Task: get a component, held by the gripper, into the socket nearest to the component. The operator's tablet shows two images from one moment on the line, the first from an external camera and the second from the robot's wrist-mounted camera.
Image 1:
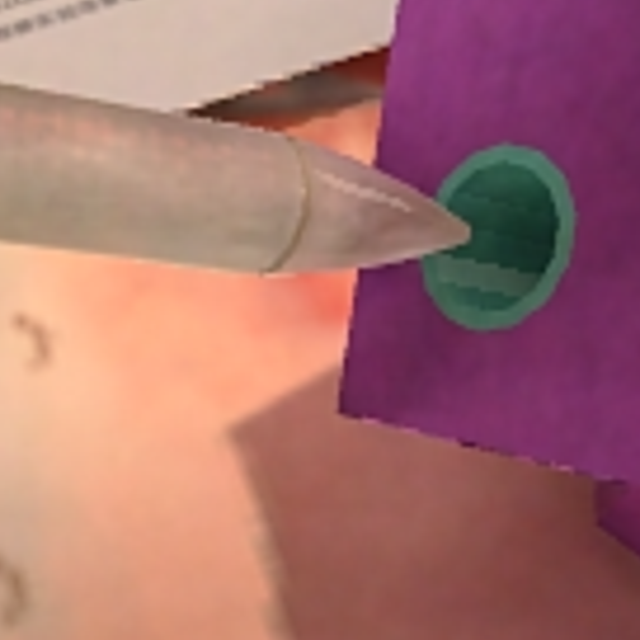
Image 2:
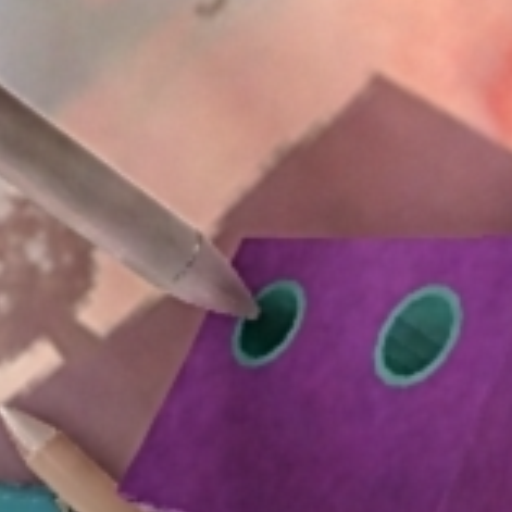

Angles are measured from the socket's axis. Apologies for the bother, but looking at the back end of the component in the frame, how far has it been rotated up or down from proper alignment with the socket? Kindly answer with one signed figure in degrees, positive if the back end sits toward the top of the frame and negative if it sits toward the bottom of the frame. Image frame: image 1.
-3°
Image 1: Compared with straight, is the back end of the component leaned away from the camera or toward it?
Away from the camera
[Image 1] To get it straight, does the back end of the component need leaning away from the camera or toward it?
Toward the camera
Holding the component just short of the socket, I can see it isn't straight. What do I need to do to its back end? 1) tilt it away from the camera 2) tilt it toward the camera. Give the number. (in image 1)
2
